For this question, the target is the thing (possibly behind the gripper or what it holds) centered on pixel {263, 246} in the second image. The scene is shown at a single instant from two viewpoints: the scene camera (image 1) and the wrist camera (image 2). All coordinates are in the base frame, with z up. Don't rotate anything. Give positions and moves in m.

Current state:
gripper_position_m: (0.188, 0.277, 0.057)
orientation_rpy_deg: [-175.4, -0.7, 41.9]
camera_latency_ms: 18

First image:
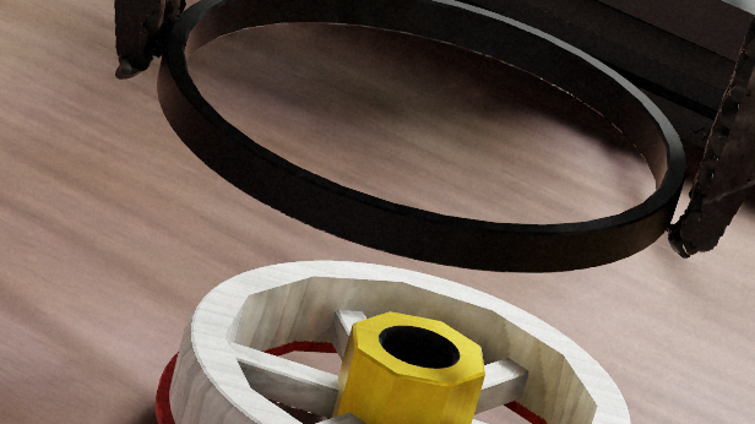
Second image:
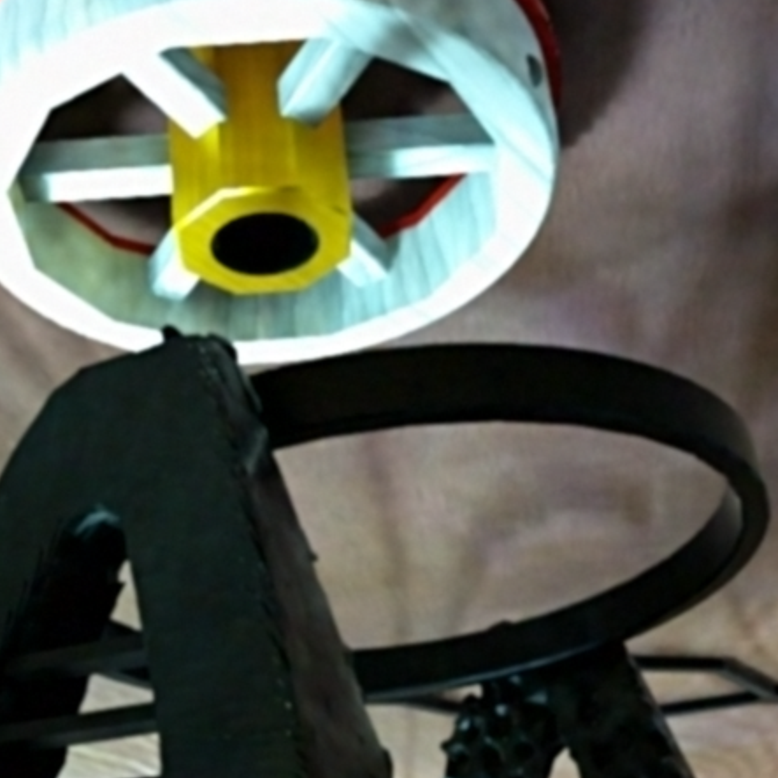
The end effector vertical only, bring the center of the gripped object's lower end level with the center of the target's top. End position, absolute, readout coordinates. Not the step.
(0.188, 0.277, 0.023)
